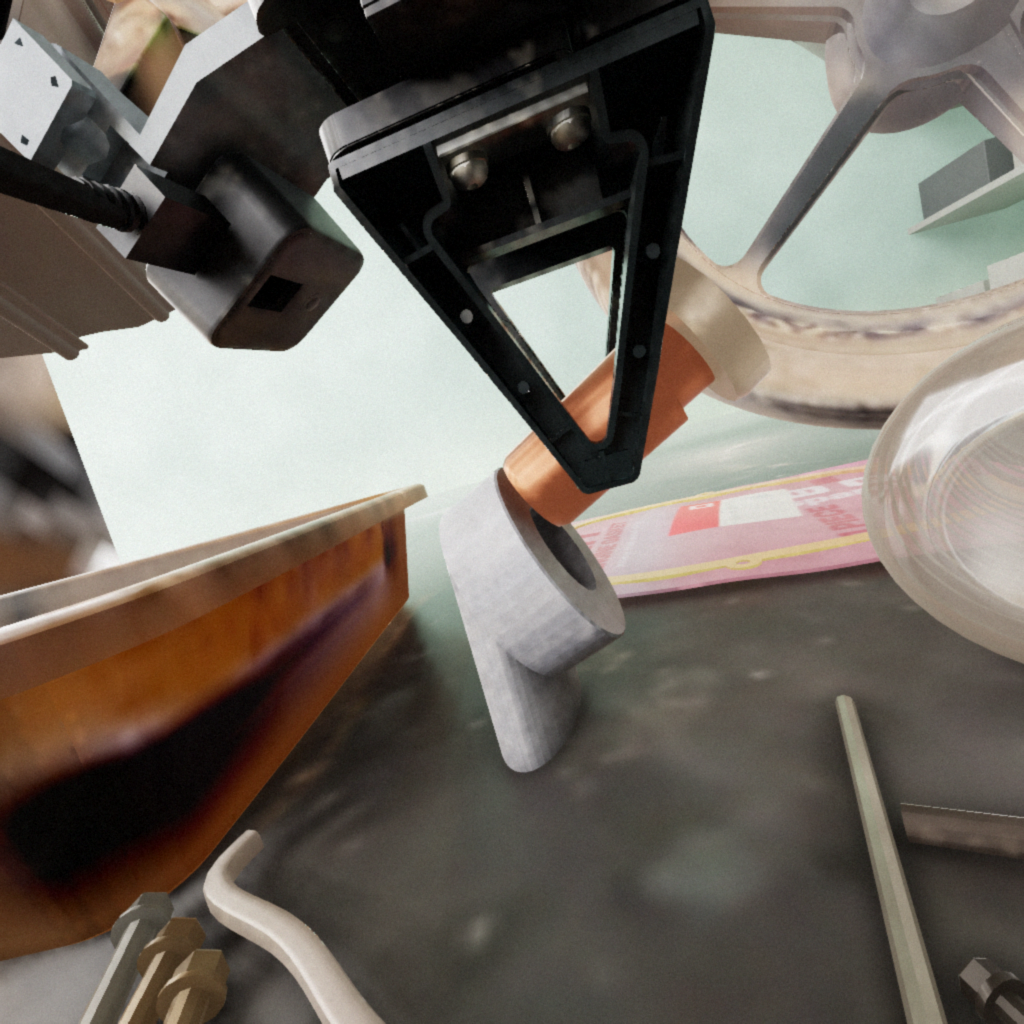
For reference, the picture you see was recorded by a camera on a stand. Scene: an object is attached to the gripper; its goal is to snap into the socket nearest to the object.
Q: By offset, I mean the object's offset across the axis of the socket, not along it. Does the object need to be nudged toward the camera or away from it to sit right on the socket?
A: Away from it
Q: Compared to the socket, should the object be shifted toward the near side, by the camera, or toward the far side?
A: Toward the far side, 5.9 mm.
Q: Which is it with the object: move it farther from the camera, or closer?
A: Move it farther from the camera, 5.9 mm.
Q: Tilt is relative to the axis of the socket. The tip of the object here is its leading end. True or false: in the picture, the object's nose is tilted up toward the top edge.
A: False
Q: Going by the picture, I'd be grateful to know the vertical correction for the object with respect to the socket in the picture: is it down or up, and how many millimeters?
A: Down, 17.0 mm
